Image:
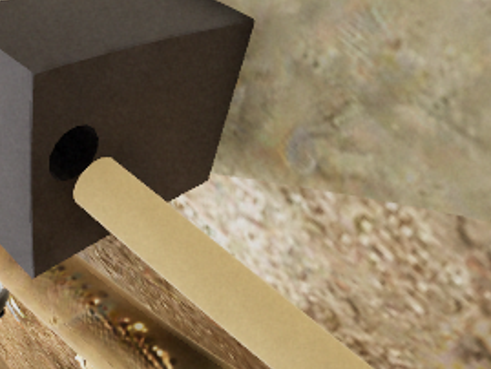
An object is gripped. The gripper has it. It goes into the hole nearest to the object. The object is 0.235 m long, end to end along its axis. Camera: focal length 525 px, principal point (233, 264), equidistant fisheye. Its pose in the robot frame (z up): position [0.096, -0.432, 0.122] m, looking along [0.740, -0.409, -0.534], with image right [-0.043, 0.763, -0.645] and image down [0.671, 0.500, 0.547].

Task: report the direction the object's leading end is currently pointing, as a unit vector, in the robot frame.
[-0.33, -0.94, 0.13]
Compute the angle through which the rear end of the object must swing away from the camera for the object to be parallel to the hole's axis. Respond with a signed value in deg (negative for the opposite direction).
-13
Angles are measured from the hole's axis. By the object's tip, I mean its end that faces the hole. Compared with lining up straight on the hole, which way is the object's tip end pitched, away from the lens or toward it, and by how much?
Toward the lens, 13°
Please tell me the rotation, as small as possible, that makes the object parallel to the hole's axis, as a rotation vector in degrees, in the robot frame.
[7, -1, 11]
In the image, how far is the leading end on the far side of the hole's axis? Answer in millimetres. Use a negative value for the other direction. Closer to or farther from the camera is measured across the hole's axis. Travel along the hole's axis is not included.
+7
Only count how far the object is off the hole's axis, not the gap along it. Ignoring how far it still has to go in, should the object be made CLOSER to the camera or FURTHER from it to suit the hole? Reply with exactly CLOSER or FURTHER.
CLOSER
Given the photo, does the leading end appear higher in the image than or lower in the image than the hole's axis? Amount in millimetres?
lower, 2 mm
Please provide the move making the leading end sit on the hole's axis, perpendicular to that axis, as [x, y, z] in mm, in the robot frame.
[-6.7, 1.0, 1.9]
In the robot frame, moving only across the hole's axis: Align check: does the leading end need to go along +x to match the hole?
no
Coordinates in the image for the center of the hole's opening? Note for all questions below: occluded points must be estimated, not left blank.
(74, 153)
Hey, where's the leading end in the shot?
(89, 176)
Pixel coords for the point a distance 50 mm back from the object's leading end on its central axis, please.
(248, 302)
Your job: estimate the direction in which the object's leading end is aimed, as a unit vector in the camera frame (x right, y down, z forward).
[-0.78, -0.62, 0.07]
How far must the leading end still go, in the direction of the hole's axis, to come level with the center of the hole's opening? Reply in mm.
3 mm
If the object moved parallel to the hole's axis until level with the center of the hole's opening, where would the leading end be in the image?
(81, 170)
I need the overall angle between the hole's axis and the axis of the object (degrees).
13°
